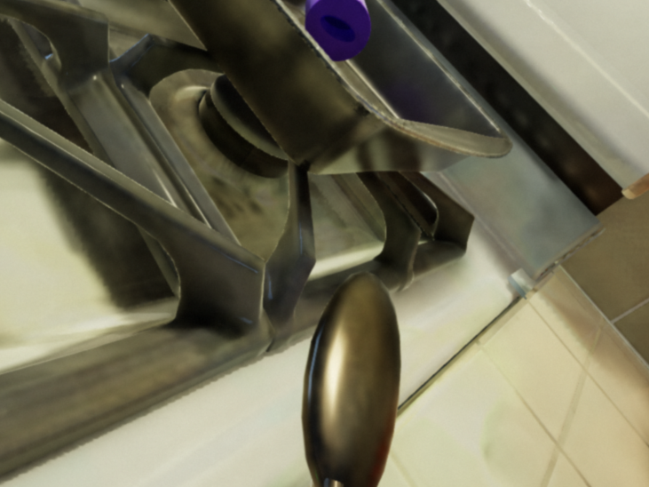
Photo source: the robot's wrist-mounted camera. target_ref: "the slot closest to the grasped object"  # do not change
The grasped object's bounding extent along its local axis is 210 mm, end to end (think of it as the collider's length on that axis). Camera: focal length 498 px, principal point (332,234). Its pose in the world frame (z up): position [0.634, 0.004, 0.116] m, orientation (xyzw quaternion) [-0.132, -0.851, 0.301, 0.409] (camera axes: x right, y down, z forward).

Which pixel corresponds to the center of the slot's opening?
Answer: (338,28)
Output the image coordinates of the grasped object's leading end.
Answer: (372,274)
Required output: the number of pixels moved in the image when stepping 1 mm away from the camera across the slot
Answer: 1.8
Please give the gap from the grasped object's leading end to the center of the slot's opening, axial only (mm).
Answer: 198.4 mm
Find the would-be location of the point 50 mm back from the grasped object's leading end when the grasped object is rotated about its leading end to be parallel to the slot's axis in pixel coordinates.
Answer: (399,467)
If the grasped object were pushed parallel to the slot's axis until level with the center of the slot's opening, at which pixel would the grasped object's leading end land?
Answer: (337,28)
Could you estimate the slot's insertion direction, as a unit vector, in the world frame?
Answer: [-0.56, -0.83, 0.00]
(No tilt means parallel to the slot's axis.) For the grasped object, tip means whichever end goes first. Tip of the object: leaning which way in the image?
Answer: Right
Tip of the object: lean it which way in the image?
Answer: Left
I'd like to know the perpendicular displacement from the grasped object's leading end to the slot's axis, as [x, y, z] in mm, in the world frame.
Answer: [-0.3, 0.2, 0.1]
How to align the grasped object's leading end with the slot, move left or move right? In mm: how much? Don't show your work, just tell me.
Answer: right, 0.3 mm
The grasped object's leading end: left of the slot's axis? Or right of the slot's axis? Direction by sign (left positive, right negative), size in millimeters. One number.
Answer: 0.3
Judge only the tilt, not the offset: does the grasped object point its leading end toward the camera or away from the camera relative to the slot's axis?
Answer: away
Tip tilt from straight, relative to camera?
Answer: 2.1° away from the camera.
